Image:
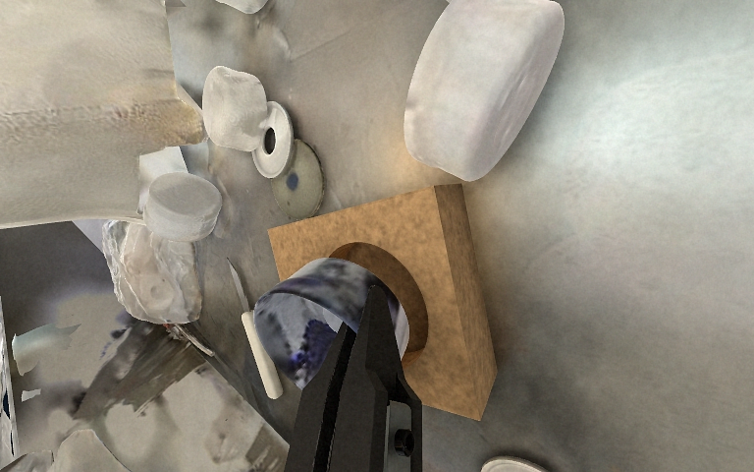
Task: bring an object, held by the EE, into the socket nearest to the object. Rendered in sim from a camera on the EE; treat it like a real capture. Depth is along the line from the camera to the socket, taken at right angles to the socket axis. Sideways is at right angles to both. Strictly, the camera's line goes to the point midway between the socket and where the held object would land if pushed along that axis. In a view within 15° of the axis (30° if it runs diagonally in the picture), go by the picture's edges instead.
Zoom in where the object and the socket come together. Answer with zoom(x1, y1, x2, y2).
zoom(250, 160, 520, 430)
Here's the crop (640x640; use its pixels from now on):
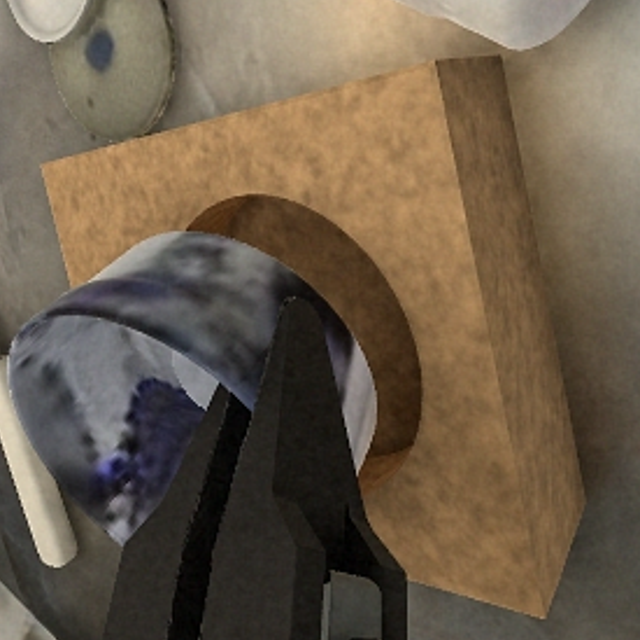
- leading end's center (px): [238, 355]
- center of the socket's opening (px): [275, 349]
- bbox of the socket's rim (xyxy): [166, 194, 422, 500]
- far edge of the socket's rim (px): [193, 402]
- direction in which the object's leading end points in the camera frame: [0.43, -0.43, 0.79]
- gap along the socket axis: 9 mm
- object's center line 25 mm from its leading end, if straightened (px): [139, 418]
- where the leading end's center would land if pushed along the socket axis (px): [267, 337]
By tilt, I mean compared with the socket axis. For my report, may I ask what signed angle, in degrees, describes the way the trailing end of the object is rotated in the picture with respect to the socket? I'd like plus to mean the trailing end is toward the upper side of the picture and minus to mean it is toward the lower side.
-16.4°
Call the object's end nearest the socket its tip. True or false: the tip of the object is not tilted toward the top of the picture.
False
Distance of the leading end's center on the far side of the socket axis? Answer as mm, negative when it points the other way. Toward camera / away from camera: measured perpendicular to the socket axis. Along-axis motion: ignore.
0
